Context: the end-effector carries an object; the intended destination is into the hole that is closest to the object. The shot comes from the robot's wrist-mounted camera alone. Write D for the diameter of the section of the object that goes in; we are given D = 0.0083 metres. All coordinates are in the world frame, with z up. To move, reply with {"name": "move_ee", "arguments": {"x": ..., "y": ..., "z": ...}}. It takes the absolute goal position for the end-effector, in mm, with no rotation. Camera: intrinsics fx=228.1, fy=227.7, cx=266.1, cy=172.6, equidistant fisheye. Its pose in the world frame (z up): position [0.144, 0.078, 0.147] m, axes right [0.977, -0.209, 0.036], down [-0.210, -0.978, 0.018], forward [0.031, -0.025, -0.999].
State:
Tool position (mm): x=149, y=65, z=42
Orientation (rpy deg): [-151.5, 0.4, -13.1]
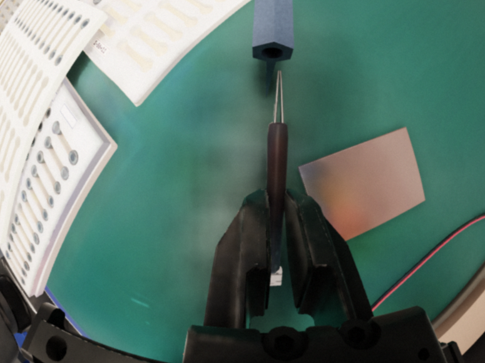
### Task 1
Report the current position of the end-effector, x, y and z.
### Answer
x=149, y=65, z=42

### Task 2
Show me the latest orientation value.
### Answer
[-151.5, 0.4, -13.1]

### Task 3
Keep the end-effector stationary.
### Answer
{"name": "move_ee", "arguments": {"x": 149, "y": 65, "z": 42}}
